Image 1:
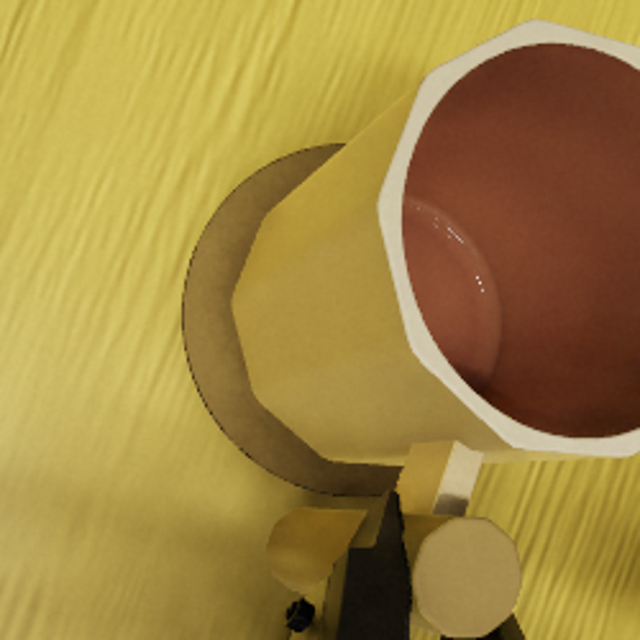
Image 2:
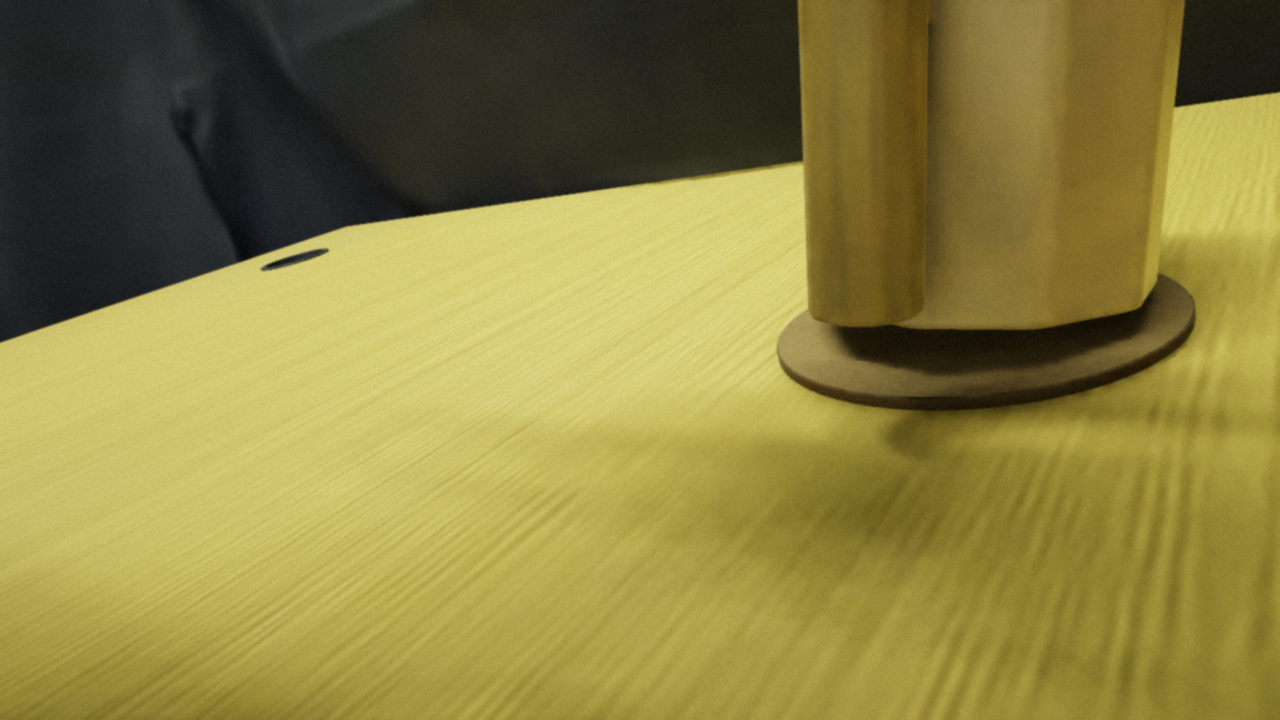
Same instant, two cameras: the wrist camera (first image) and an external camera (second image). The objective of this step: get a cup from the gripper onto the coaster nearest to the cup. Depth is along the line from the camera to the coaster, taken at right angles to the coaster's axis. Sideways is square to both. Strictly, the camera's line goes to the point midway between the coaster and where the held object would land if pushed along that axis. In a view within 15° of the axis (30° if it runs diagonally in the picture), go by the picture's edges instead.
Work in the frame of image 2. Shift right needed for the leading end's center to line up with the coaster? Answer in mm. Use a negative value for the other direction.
-2.2
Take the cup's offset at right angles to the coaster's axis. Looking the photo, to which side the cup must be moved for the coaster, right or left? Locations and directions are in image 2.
Left
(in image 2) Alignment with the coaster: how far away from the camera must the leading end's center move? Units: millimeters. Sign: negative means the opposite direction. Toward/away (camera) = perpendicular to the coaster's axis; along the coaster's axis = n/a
0.5
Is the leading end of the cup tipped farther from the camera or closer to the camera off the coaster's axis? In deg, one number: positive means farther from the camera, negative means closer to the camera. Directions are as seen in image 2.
-3.8
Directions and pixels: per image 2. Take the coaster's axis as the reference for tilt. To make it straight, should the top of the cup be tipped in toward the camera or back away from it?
It should be tipped 3.8 degrees in toward the camera.
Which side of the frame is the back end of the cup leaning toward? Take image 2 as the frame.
Right
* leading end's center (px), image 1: [376, 321]
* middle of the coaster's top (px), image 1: [362, 321]
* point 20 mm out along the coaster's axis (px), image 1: [380, 314]
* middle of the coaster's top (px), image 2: [965, 315]
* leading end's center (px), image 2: [970, 285]
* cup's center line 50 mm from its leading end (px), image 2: [976, 85]
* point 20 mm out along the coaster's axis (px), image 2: [957, 242]
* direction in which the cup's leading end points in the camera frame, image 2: [0.10, 0.94, 0.31]
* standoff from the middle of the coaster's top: 8.1 mm
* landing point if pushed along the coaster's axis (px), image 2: [973, 314]
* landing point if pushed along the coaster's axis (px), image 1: [369, 323]
